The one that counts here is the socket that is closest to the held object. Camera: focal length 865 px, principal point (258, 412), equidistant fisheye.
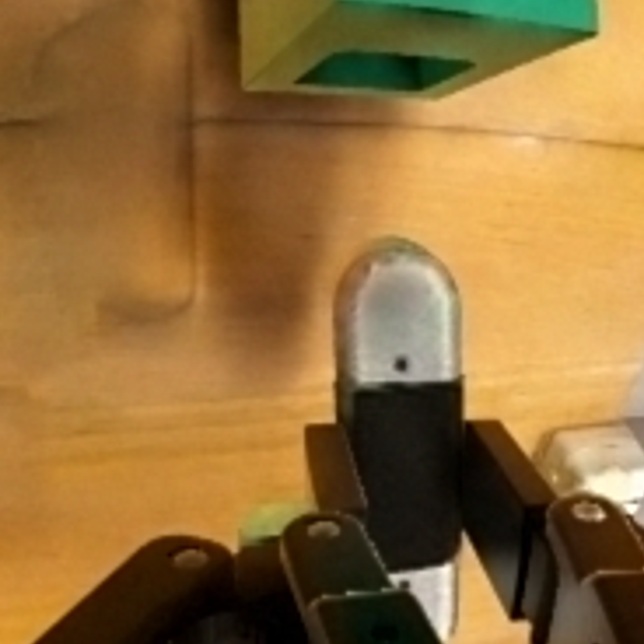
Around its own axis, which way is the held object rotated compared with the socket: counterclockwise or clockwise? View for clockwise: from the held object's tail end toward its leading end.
counterclockwise

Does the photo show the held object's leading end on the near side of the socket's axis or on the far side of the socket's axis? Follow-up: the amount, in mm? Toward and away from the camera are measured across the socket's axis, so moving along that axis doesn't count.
Can't tell exactly from this view: somewhere between 6.0 mm to the near side and 7.0 mm to the far side. I'd look again from closer, or from another side.

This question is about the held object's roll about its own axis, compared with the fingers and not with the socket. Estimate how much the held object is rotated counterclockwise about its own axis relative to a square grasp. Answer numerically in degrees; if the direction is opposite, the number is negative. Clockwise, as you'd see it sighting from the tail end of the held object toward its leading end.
6

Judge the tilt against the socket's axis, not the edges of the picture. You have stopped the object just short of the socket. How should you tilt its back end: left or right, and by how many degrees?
Left, 2°

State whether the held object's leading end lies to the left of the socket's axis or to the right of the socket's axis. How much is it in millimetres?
right, 0.6 mm

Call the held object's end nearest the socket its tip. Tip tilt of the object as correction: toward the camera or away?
As correction, the tip should be tilted 7° away from the camera.
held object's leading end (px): (390, 239)
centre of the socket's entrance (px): (383, 72)
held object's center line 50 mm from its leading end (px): (398, 488)
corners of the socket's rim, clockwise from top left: (289, 84), (336, 49), (485, 62), (420, 92)
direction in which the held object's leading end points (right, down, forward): [-0.07, -0.96, -0.28]

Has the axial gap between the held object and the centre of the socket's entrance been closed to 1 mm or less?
no
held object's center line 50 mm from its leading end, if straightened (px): (391, 498)
